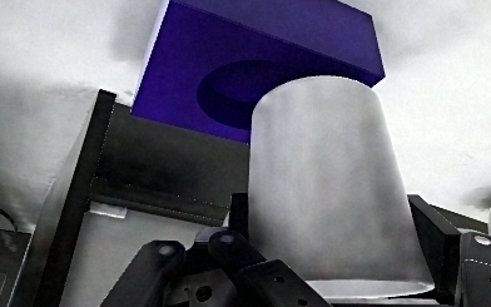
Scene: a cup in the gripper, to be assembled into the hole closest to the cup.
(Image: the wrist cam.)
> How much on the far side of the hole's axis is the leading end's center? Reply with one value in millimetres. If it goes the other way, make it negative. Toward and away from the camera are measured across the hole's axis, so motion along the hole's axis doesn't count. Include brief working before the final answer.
Leading end at (314, 110), hole at (256, 100)
Gap along the axis ≈ 12.8 mm
Pushed straight in, it lands at (312, 89)
Its miss has a component of 8.2 px nearer to the camera
Scale that way ≈ 1.1 px/mm
Offset = 8.2 / 1.1 = 7.5 mm
So: -7.5

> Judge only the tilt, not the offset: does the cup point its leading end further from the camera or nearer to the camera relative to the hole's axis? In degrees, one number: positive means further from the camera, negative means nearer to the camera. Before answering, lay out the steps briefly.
Leading end at (314, 110)
50 mm back along its center line: (325, 208)
If it were straight, that would be at (323, 207)
The difference has a component of 1.0 px further from the camera
At about 0.78 px/mm, that's 1.0 / 0.78 = 1.3 mm
Its back end leans asin(1.3 / 50) = 1° that way, so its leading end points nearer to the camera
So: -1
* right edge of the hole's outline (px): (317, 97)
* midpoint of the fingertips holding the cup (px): (320, 207)
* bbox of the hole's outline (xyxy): [196, 60, 317, 130]
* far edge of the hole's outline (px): (260, 130)
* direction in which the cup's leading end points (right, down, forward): [0.01, -0.86, 0.52]
